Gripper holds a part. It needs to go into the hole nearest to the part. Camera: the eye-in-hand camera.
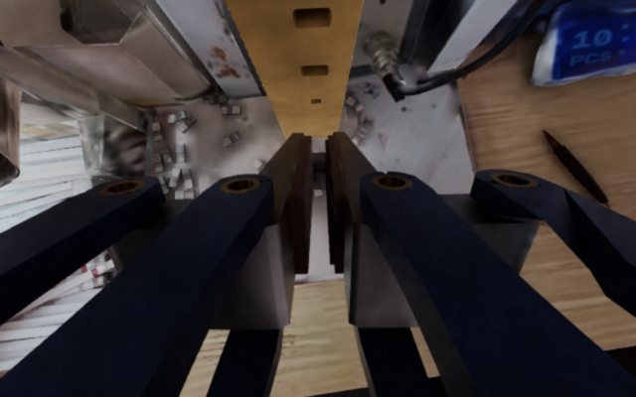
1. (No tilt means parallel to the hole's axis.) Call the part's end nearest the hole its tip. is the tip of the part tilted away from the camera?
no

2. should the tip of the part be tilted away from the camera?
yes

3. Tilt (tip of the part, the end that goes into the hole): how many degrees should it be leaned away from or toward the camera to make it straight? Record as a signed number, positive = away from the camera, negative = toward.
4°

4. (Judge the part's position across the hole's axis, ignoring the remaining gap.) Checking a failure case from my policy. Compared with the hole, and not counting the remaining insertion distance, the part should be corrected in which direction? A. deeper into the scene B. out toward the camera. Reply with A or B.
A

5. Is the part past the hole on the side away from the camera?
No

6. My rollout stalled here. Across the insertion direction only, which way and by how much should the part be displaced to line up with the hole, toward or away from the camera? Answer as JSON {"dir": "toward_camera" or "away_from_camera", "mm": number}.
{"dir": "away_from_camera", "mm": 3.2}
